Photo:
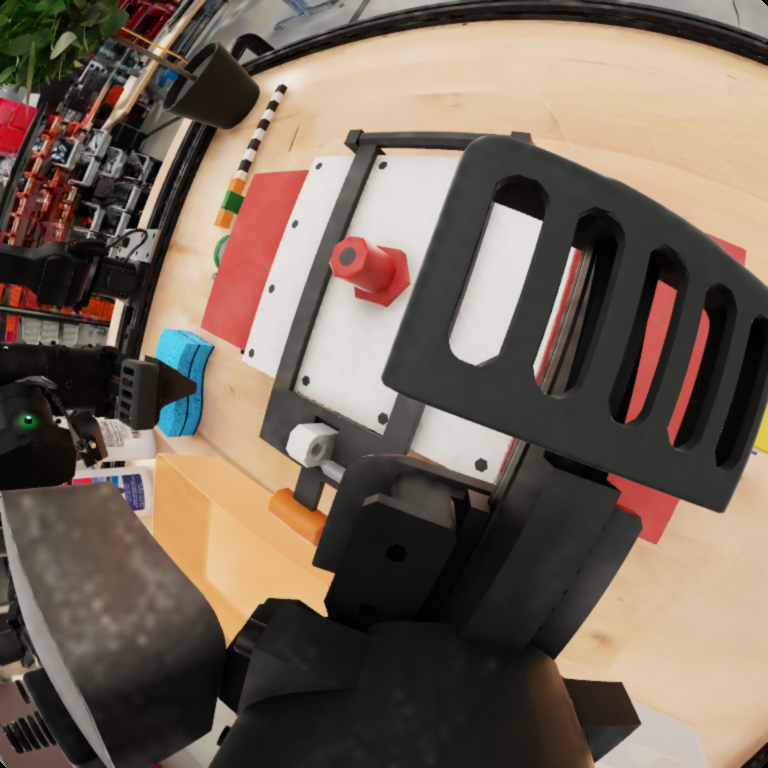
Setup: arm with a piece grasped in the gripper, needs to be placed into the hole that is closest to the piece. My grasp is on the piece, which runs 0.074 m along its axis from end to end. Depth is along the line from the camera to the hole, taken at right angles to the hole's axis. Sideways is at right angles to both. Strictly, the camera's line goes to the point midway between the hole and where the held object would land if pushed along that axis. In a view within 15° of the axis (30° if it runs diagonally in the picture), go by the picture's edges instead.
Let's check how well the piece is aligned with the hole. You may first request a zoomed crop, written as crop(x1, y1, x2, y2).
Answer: crop(260, 420, 360, 520)
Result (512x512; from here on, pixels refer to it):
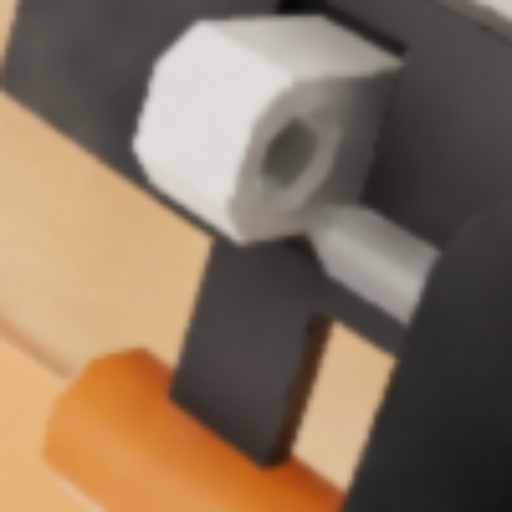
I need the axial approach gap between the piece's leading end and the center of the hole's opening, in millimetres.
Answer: 3 mm
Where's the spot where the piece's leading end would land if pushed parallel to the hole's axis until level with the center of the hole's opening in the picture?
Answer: [285, 201]
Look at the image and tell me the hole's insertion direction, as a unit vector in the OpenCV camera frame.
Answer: [-0.81, -0.35, 0.48]
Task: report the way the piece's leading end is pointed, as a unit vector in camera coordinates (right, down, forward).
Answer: [-0.80, -0.34, 0.49]
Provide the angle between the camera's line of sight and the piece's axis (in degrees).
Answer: 57.5°
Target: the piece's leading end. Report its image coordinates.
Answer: [314, 219]
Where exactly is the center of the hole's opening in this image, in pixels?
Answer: [299, 158]
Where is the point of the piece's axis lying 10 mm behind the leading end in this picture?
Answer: [400, 273]
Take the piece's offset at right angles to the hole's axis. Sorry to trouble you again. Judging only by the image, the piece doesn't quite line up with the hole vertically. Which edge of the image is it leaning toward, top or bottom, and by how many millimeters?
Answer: Bottom, 4 mm
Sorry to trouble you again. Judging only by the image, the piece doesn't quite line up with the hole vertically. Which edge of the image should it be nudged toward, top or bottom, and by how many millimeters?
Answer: Top, 4 mm
